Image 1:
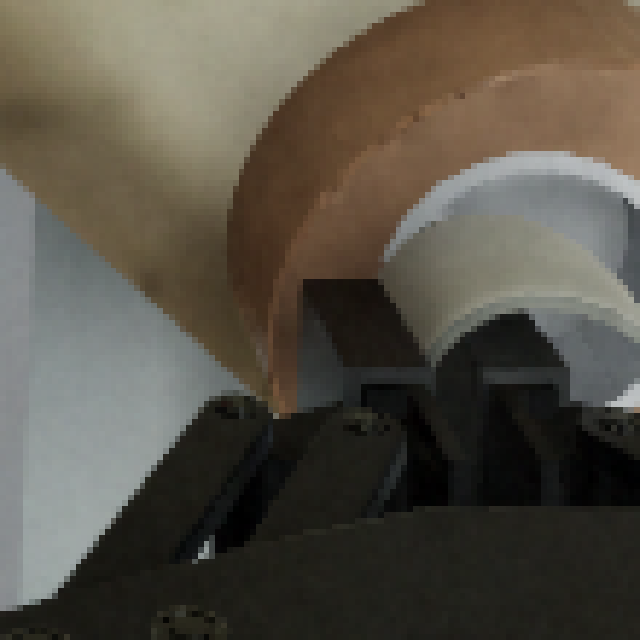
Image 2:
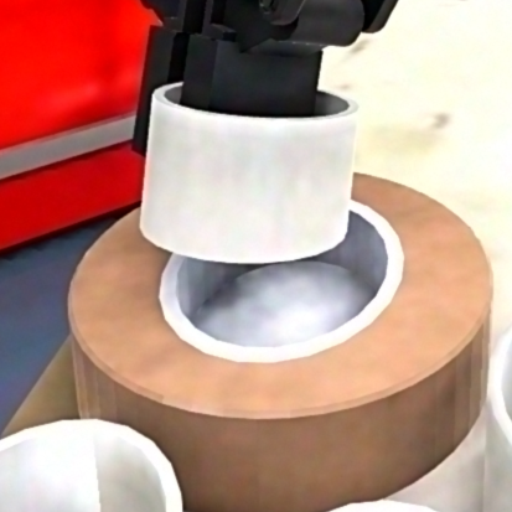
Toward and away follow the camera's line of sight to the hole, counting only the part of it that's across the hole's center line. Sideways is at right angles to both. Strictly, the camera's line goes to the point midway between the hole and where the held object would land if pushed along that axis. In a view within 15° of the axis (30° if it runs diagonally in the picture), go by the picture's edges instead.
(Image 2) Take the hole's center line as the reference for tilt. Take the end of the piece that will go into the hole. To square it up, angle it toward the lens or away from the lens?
Away from the lens
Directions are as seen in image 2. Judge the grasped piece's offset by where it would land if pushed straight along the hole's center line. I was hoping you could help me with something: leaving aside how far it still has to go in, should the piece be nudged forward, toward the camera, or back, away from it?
forward
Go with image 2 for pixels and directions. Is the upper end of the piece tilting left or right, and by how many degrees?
Right, 8 degrees
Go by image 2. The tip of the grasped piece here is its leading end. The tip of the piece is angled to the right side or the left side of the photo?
It is angled to the left side.
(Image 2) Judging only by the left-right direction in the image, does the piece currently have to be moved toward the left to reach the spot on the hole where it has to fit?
No
